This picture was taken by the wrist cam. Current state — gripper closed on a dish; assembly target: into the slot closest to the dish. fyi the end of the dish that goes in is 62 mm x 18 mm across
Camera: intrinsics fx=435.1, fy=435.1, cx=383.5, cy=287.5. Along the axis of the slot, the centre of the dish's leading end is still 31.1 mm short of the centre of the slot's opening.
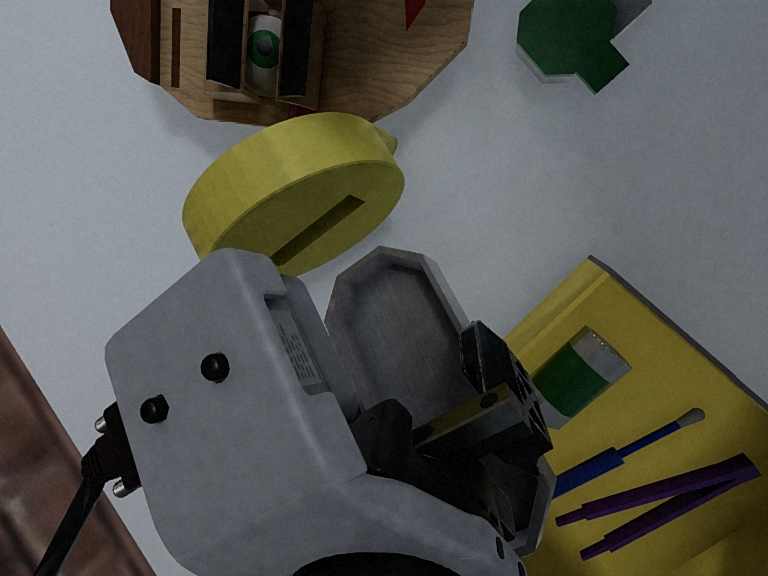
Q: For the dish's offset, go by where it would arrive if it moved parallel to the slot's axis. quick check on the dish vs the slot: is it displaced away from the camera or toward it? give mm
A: toward the camera, 3.9 mm
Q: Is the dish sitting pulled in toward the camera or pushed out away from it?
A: Pulled in toward the camera, 3.9 mm.
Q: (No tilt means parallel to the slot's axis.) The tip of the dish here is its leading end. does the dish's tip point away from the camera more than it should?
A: yes
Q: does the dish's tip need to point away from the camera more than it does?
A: no
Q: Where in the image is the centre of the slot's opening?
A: [312, 233]
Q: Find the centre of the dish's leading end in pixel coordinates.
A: [366, 264]
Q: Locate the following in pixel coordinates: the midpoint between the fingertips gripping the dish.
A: [414, 360]
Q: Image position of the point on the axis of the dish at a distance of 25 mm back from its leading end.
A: [385, 305]
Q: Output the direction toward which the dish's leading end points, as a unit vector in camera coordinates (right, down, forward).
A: [-0.40, -0.83, 0.38]
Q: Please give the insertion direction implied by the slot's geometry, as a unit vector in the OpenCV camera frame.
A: [-0.49, -0.85, 0.20]
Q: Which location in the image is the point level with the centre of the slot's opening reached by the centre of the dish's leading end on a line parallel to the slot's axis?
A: [338, 215]
